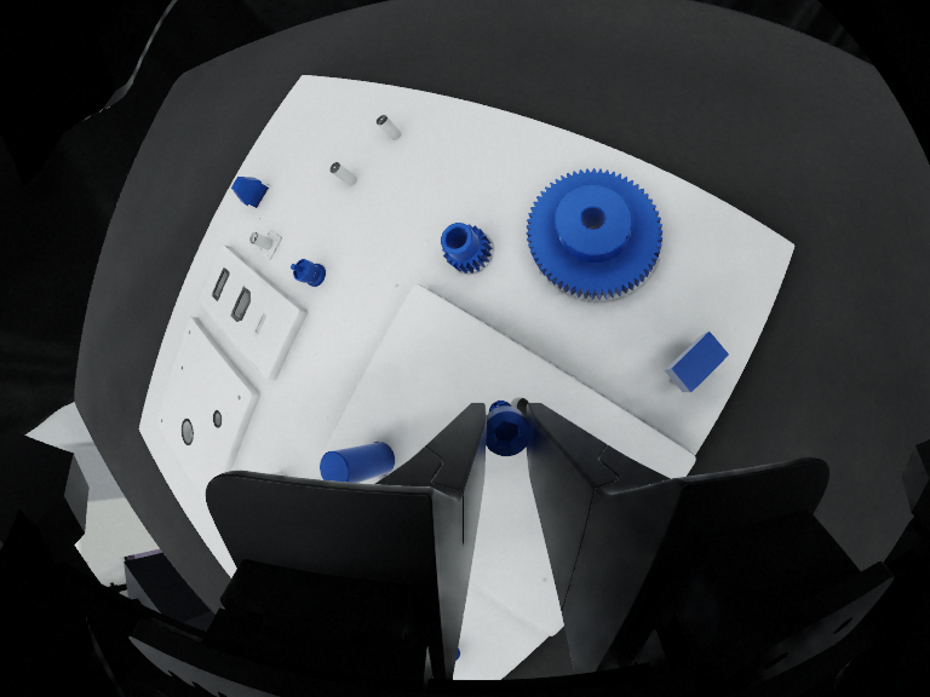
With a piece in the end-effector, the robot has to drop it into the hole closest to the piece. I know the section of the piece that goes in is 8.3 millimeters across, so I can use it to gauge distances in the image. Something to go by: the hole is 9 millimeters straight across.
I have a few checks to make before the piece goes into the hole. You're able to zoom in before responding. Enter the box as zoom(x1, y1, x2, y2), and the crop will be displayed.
zoom(410, 340, 550, 480)
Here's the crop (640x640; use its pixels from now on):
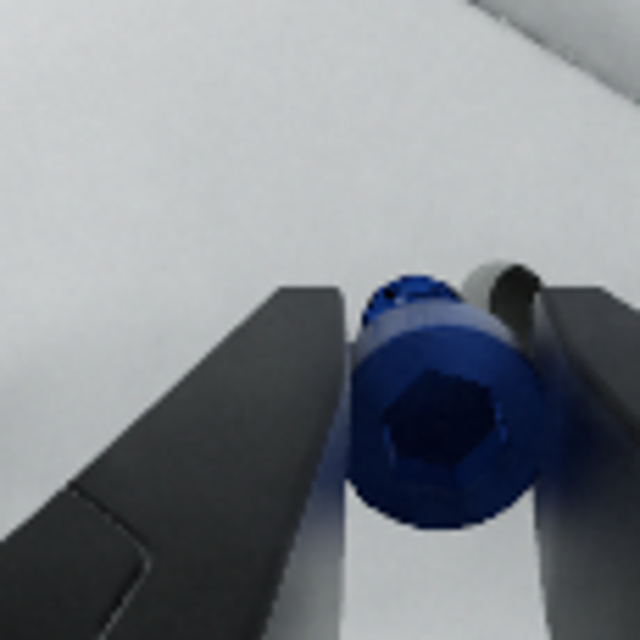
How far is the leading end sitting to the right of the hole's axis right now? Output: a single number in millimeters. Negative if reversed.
0.5
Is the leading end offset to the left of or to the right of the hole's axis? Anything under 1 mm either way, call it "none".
none
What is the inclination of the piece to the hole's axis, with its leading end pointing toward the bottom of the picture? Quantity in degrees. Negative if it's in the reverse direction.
-9.6
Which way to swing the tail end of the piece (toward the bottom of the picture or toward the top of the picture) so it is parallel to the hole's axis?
up
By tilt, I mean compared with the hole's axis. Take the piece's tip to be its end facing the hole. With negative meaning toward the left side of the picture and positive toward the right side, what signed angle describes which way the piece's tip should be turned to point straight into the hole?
+18.4°
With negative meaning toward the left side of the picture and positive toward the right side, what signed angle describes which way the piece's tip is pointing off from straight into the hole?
-18.4°
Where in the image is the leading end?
[414, 326]
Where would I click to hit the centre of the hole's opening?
[502, 310]
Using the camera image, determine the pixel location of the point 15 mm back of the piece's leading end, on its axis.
[428, 374]
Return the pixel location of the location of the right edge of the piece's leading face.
[470, 323]
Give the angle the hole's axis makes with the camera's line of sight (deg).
12.5
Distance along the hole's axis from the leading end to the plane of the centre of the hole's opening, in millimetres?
Hard to tell when looking along the axis: about 22 to 40 mm. A side view would help.
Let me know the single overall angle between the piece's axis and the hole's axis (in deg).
20.9
